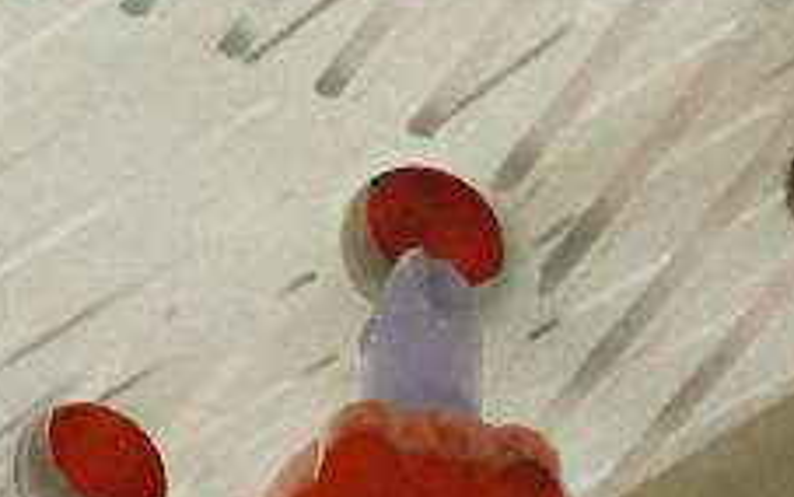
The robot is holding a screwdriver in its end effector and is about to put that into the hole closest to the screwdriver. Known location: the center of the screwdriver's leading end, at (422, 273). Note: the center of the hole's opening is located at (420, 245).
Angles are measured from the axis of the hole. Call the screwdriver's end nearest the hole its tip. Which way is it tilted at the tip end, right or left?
left
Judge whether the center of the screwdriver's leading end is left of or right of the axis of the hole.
right
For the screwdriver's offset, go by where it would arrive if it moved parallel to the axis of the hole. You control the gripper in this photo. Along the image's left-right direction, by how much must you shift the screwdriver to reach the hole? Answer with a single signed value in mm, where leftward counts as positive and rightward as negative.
+2.2 mm
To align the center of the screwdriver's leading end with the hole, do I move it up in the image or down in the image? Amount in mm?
0.5 mm down
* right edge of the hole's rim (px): (502, 250)
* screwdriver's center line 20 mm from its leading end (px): (421, 363)
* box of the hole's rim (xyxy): [340, 166, 501, 323]
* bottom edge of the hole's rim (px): (422, 324)
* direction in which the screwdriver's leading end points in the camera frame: [-0.05, -0.28, 0.96]
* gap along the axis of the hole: 8.7 mm
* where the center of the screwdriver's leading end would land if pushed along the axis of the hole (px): (445, 241)
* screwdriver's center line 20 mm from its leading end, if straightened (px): (362, 355)
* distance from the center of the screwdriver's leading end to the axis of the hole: 2.3 mm
